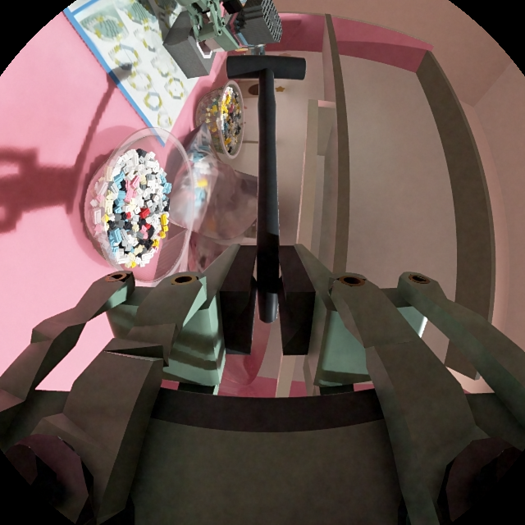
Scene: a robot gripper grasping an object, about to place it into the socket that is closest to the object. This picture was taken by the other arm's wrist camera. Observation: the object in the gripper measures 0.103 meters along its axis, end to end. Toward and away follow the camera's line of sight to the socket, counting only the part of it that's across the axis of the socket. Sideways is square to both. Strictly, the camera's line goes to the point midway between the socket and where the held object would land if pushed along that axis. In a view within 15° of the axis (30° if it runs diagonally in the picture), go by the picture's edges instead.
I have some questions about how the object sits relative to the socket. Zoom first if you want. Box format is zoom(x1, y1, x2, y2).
zoom(160, 0, 290, 130)
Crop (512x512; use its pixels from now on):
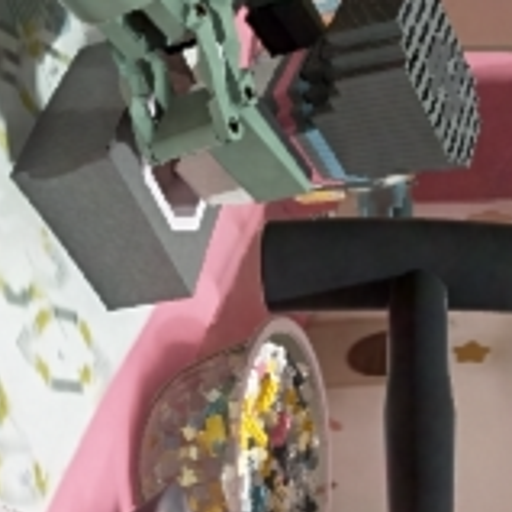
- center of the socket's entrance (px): (181, 150)
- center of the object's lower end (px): (210, 146)
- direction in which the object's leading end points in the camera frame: [-0.92, -0.21, 0.32]
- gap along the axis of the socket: 12 mm
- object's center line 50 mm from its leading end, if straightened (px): (330, 130)
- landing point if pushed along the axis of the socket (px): (182, 151)

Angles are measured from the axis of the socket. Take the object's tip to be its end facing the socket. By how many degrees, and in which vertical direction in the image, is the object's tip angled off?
7.4° down

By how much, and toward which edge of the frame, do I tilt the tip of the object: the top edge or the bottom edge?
7.4° toward the top edge

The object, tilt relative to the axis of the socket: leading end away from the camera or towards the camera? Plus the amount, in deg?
away, 10.7°

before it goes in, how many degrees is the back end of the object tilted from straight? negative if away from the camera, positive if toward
+10.7°

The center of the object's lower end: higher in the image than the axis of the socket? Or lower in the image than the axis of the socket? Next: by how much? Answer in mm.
0 mm

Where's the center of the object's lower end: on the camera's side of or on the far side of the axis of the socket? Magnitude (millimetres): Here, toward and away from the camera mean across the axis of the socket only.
Unclear from this view: probably between 1 mm to the camera's side and 14 mm to the far side. I'd look again from closer, or from another side.
